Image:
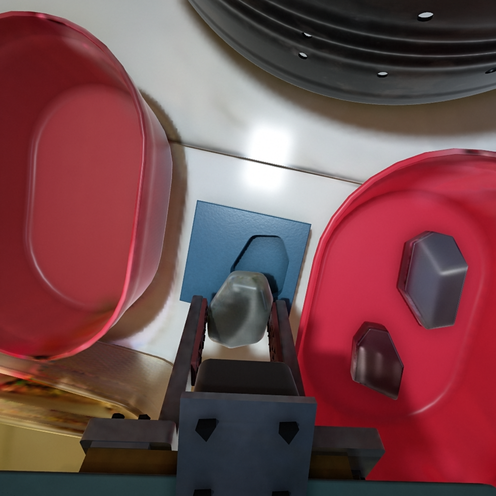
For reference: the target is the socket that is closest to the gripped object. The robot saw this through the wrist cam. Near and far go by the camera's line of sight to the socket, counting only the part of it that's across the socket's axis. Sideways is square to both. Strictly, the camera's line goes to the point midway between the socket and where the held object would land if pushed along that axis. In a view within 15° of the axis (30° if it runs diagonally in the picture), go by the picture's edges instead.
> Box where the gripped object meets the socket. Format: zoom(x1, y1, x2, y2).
zoom(150, 220, 330, 400)
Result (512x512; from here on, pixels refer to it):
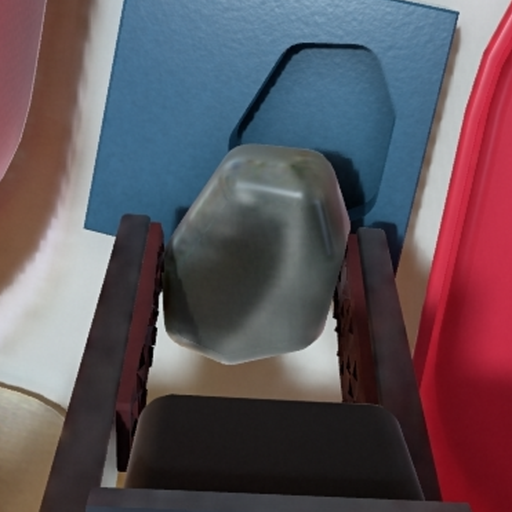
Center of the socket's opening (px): [308, 141]
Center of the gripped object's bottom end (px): [262, 230]
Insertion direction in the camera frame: [0.14, -0.12, 0.98]
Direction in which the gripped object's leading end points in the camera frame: [0.20, -0.33, 0.92]
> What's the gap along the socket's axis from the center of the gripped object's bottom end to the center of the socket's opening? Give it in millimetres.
Unclear when looking along the axis: probably 10 to 29 mm. A side view would help.
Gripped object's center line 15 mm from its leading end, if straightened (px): [249, 256]
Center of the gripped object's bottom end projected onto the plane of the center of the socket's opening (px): [273, 208]
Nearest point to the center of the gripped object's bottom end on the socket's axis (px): [300, 157]
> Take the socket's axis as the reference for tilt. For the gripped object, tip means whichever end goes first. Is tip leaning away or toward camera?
toward
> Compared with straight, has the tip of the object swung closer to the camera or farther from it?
closer
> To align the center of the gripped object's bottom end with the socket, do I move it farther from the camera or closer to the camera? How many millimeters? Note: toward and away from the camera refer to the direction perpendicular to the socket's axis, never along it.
Closer, 17.4 mm
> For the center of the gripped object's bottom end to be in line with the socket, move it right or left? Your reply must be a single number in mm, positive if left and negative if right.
-0.3
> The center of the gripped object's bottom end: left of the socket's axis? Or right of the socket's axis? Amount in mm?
Left, 0.3 mm
